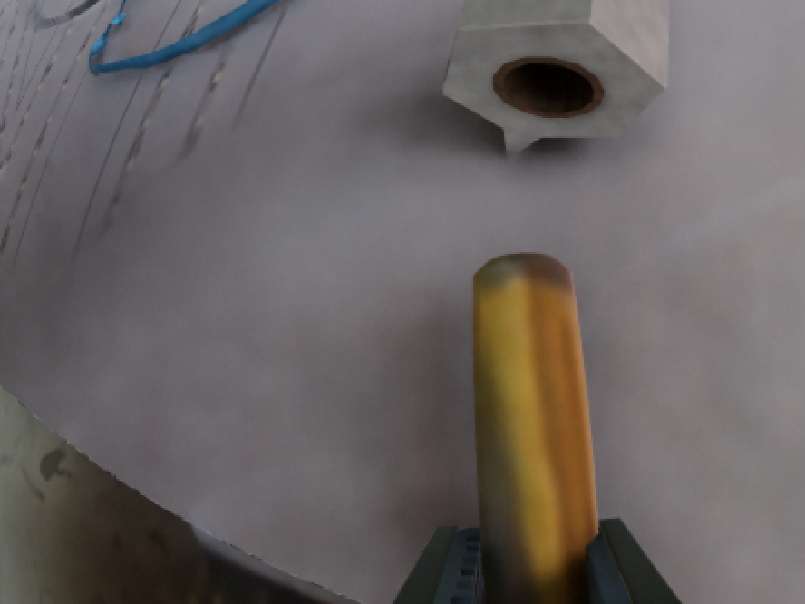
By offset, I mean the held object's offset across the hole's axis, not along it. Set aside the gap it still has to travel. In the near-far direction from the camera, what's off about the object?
It's too near the camera.

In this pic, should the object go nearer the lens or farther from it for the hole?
Farther

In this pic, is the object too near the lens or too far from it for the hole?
Too near

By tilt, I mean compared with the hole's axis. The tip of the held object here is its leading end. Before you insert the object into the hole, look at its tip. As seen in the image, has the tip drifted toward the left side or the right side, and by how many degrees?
The left side, 8 degrees

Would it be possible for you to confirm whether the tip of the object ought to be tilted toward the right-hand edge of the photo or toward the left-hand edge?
It ought to be tilted toward the right-hand edge.
